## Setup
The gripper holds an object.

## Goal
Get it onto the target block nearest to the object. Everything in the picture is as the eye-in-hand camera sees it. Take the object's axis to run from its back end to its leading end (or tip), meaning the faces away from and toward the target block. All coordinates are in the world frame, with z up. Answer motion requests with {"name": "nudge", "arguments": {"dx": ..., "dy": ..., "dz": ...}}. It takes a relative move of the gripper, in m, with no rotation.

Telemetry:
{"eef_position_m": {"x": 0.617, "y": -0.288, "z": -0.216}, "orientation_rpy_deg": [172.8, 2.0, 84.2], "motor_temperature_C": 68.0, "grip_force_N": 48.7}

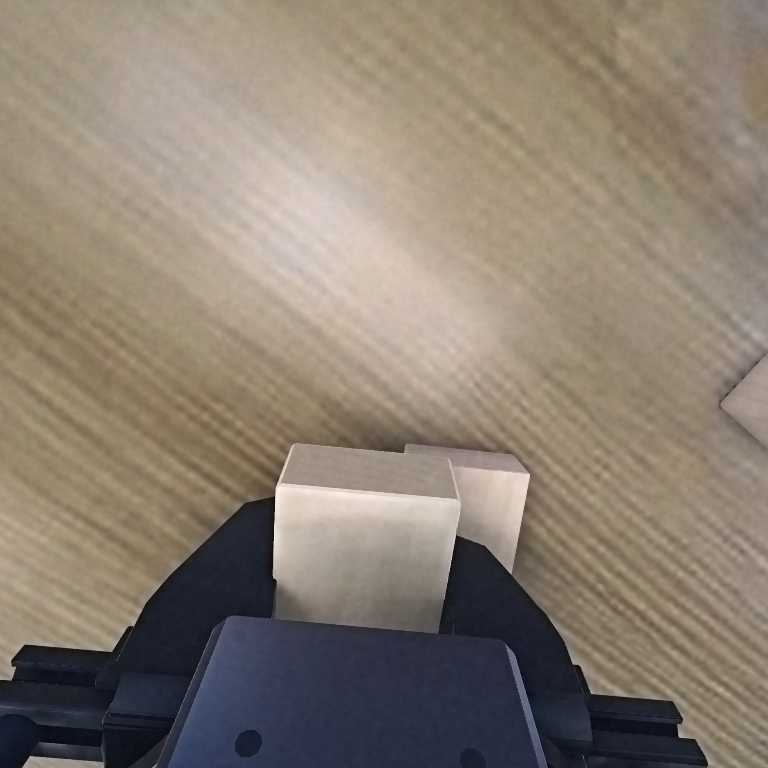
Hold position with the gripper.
{"name": "nudge", "arguments": {"dx": 0.000, "dy": 0.000, "dz": 0.000}}

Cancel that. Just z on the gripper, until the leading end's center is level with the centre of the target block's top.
{"name": "nudge", "arguments": {"dx": 0.000, "dy": 0.000, "dz": -0.022}}
